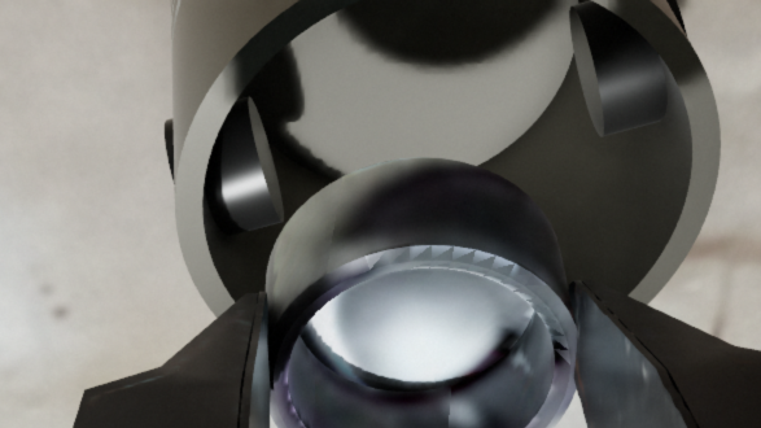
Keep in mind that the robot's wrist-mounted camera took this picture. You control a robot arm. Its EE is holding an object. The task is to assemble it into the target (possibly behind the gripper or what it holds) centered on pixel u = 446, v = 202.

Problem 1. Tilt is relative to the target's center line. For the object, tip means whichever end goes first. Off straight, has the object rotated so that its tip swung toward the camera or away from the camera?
Away from the camera
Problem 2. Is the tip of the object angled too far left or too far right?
Too far right
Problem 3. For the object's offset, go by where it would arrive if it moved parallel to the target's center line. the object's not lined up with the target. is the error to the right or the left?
to the left
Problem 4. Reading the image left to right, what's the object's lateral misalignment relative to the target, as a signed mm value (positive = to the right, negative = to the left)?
-5.4 mm
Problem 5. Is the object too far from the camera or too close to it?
Too close to the camera, by 5.4 mm.
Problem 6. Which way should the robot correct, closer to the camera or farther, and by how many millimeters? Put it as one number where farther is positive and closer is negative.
+5.4 mm
